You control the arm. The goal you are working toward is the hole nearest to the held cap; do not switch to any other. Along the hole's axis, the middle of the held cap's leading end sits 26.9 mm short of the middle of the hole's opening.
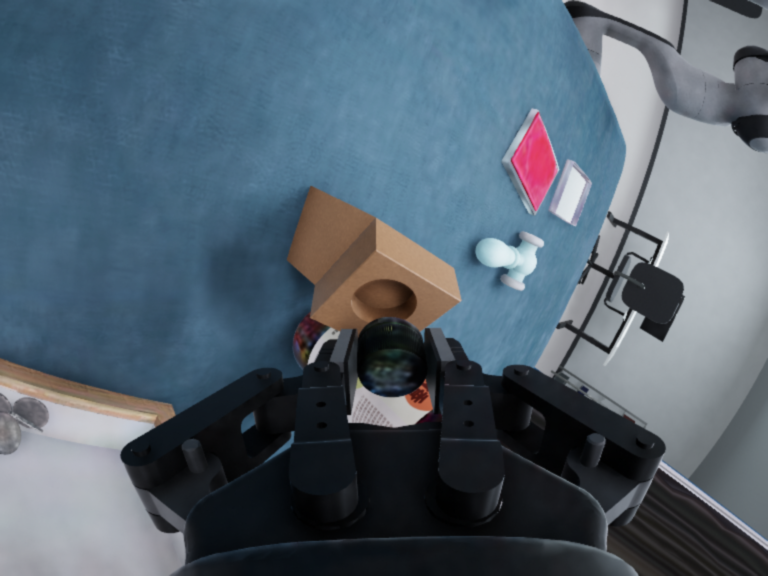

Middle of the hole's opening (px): [384, 303]
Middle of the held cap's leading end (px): [390, 342]
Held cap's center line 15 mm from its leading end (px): [391, 366]
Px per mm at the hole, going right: 2.0
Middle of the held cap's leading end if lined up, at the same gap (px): [385, 347]
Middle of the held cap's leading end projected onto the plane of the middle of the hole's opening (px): [388, 298]
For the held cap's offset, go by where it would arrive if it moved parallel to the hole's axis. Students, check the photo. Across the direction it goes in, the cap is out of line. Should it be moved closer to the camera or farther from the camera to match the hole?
Farther
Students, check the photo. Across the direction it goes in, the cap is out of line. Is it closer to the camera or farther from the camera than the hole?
Closer
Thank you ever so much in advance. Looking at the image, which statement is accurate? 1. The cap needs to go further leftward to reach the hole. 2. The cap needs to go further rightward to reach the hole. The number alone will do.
1
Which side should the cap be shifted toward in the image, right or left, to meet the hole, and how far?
Left, 2.3 mm
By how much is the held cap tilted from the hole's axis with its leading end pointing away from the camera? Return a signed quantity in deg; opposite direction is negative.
11.6
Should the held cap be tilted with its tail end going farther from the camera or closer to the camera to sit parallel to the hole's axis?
Farther
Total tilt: 11.6 degrees
